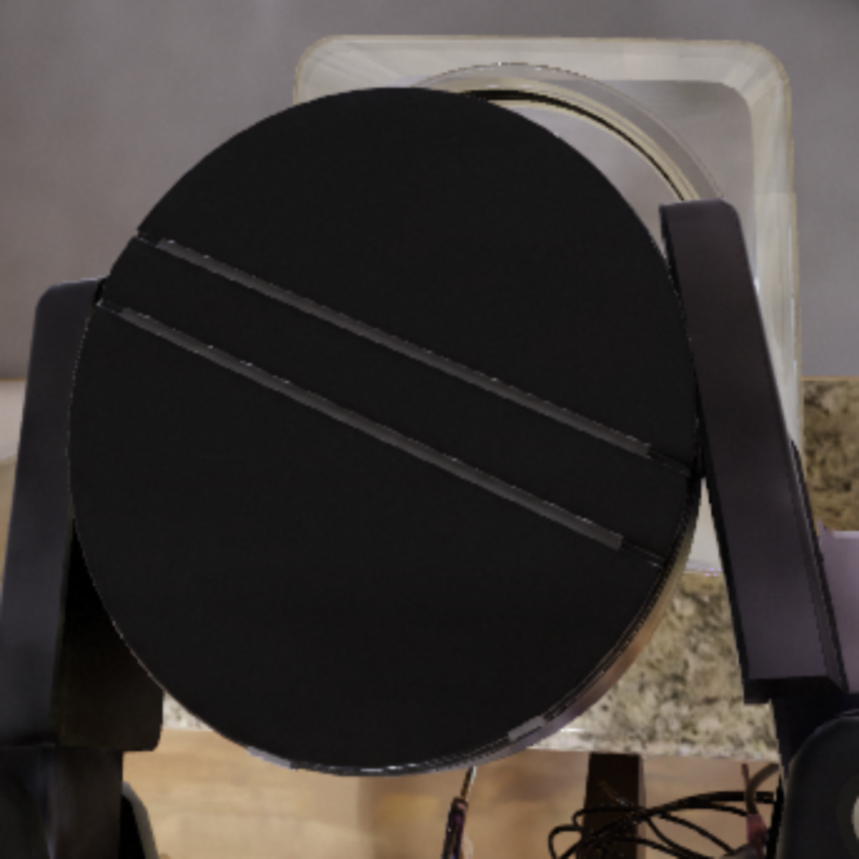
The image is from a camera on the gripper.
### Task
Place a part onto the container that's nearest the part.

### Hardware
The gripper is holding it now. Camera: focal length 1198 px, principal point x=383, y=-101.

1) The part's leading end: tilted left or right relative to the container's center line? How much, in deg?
Right, 2°
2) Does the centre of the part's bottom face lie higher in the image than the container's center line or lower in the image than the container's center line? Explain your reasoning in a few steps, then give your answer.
Leading end at x=412, y=424, container at x=494, y=309
Gap along the axis ≈ 12.4 mm
Pushed straight on, it lands at x=432, y=405
Its miss has a component of 96.9 px down in the image
Scale that way ≈ 9.71 px/mm
Offset = 96.9 / 9.71 = 10.0 mm
Final answer: Lower
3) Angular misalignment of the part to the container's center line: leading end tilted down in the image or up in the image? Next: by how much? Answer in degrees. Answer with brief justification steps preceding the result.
Leading end at x=412, y=424
20 mm back along its center line: x=365, y=376
If it were straight, that would be at x=369, y=466
The difference has a component of 87.7 px up in the image
At about 12.71 px/mm, that's 87.7 / 12.71 = 6.9 mm
Its rear end leans asin(6.9 / 20) = 20° that way, so its leading end points down in the image
Final answer: Down, 20°
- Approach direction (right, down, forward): [0.20, 0.24, 0.95]
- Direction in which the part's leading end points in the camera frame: [0.22, 0.56, 0.80]
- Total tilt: 20°
